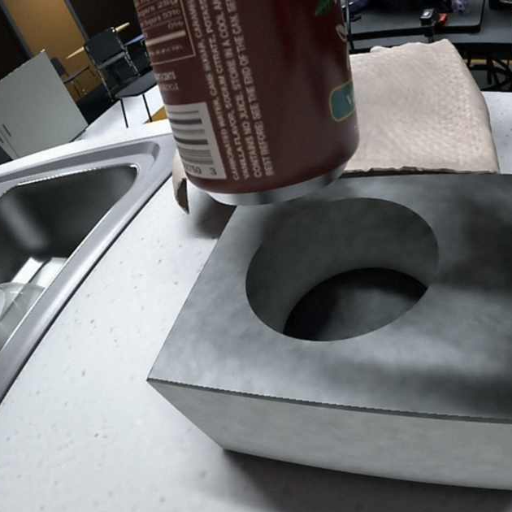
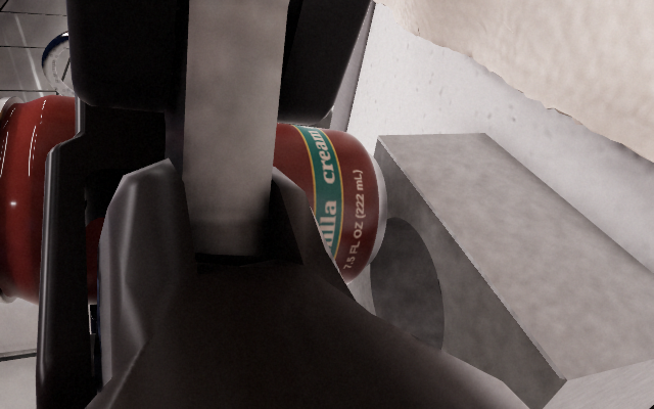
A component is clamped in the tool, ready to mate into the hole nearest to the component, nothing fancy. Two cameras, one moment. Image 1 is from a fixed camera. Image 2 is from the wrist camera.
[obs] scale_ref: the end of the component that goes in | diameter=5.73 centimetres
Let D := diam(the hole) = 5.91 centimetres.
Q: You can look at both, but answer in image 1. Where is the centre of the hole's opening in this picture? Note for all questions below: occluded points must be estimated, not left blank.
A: [338, 258]
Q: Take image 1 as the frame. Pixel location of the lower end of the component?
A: [277, 173]
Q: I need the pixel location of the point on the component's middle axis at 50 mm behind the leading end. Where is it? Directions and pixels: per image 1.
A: [243, 26]
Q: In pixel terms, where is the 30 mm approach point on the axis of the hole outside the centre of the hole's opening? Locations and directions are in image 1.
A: [310, 175]
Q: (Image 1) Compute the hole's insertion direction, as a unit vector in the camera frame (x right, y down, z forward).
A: [0.29, 0.61, 0.74]
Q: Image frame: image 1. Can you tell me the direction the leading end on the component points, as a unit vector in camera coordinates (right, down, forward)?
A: [0.17, 0.74, 0.65]
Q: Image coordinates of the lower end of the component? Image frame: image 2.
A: [353, 209]
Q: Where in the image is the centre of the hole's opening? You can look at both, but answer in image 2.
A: [400, 293]
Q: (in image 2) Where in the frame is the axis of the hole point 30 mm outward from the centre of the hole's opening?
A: [326, 304]
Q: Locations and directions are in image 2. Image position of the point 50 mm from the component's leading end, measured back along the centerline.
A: [220, 205]
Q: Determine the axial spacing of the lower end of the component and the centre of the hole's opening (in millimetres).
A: 15.8 mm
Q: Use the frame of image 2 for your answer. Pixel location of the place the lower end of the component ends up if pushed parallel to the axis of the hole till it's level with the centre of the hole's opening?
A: [391, 206]
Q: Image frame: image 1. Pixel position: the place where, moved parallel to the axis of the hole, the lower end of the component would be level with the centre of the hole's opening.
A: [291, 209]
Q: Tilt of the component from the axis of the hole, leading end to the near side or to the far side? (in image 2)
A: far side
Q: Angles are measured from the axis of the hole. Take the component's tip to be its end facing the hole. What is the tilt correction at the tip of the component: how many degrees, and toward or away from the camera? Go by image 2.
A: 10.1° toward the camera
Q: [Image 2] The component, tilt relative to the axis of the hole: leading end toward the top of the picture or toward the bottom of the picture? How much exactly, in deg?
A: down, 4.2°
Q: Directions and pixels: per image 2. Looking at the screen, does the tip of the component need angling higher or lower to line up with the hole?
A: Higher
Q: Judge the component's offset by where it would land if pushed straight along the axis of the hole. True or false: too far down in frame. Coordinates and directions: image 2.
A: False
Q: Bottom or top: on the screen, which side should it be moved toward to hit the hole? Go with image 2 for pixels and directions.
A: bottom
